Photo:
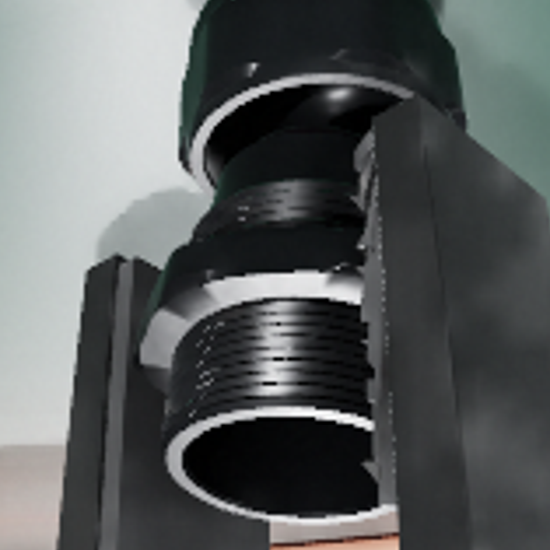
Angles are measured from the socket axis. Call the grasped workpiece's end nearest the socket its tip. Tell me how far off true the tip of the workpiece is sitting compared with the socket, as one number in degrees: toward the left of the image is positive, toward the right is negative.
-5°
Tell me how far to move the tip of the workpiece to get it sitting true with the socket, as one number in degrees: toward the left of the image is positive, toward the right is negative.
5°
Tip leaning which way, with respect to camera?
Away from the camera.
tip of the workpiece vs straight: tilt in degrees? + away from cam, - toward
+6°
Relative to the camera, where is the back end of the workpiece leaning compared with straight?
Toward the camera
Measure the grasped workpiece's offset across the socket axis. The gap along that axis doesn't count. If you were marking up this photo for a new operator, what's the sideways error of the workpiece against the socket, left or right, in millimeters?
Left, 0.9 mm
